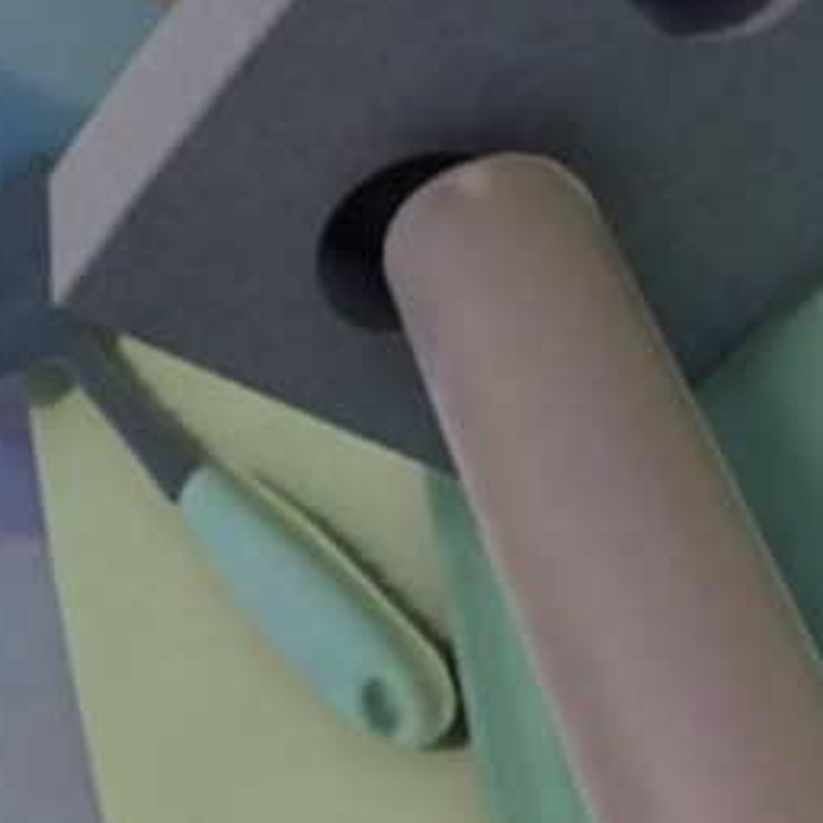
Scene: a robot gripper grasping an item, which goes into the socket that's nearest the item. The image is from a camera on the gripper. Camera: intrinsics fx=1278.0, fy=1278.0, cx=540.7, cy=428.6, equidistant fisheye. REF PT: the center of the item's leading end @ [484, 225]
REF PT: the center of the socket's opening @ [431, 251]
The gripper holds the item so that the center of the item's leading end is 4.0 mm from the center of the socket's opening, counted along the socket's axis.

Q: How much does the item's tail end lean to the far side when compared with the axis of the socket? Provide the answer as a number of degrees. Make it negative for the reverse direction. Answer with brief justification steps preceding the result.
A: If it were straight, the item would be seen about 39° from end-on
It's seen about 51° from end-on
Its tail end leans 51 - 39 = 12° to the far side, so its leading end points to the near side
So: 12
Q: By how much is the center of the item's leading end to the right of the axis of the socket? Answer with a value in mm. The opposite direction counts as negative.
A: 8.4
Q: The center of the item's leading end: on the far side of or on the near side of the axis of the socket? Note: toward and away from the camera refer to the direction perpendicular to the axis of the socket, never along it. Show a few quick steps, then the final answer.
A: Leading end at [484, 225], socket at [431, 251]
Gap along the axis ≈ 4.0 mm
Pushed straight in, it lands at [476, 209]
Its miss has a component of 19.5 px to the near side
Scale that way ≈ 5.4 px/mm
Offset = 19.5 / 5.4 = 3.6 mm
So: near side
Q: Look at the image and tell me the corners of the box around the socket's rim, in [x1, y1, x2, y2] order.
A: [316, 152, 541, 340]
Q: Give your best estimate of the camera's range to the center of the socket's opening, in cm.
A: 18.5 cm
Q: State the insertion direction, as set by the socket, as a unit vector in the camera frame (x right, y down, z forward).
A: [-0.31, -0.68, 0.66]
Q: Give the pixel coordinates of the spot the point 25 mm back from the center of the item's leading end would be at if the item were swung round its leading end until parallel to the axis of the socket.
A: [539, 337]
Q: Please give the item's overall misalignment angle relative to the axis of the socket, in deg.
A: 12
